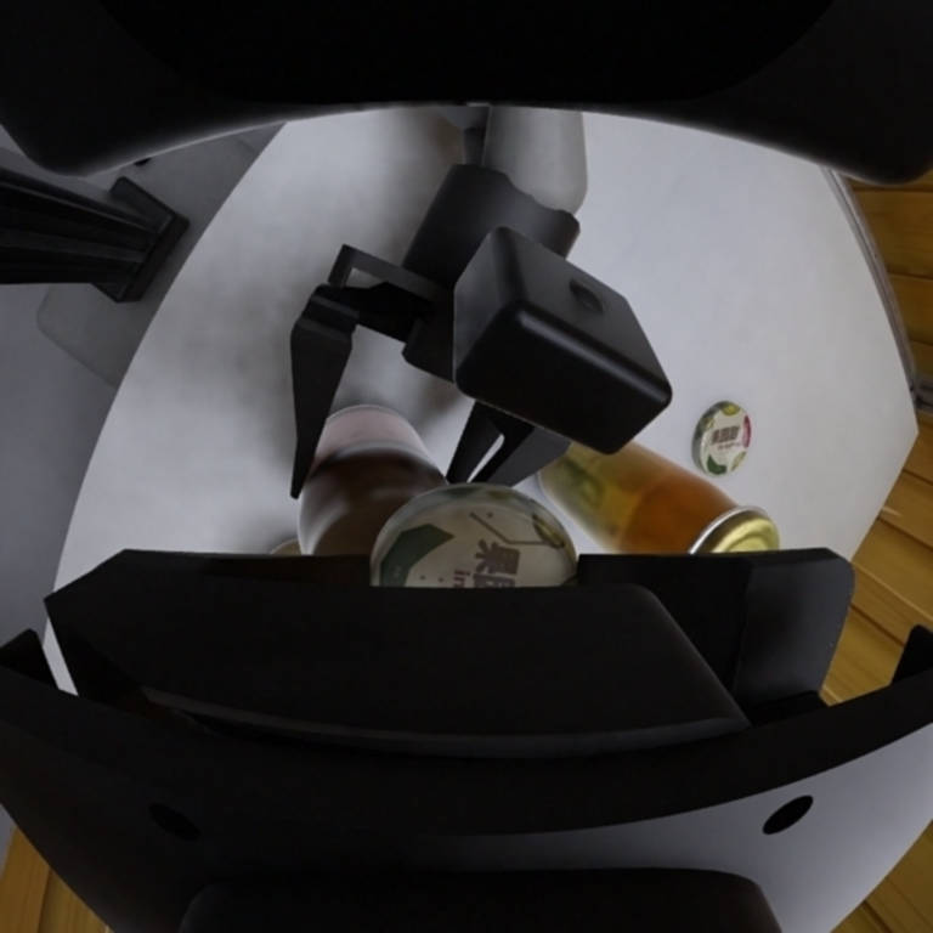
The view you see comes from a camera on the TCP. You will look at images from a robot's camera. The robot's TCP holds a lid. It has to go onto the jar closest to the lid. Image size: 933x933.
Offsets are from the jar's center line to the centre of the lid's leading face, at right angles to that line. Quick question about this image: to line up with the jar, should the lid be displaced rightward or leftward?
It should be displaced leftward.

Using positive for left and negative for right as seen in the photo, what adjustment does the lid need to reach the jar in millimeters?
+23 mm

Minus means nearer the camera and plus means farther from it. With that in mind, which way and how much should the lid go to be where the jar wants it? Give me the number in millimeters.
+4 mm

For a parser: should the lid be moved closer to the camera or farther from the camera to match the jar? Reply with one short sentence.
It should be moved farther from the camera.

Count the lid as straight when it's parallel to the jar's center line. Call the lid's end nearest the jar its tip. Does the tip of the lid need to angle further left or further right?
Further left

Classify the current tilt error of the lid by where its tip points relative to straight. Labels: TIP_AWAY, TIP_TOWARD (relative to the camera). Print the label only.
TIP_AWAY

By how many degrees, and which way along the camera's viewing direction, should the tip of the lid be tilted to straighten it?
8.5° toward the camera
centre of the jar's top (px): [393, 582]
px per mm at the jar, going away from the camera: 2.6
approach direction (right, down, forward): [-0.27, -0.34, 0.90]
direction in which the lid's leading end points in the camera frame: [0.01, -0.29, 0.96]

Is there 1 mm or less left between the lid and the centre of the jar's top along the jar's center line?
no
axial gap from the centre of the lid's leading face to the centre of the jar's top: 18 mm
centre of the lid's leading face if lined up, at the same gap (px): [402, 618]
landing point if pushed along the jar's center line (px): [457, 547]
